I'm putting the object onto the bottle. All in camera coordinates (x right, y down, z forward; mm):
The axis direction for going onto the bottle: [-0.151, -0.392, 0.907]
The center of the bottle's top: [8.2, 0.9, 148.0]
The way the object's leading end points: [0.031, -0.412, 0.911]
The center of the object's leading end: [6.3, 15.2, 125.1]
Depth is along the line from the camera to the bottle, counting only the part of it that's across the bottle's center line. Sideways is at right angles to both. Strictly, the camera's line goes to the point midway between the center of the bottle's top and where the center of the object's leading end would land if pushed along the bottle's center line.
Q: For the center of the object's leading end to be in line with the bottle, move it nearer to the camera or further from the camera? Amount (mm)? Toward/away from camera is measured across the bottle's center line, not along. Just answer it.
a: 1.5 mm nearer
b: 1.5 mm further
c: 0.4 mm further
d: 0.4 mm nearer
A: a

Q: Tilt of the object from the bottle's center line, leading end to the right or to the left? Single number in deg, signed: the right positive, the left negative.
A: +10

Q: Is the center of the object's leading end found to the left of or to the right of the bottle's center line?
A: Left
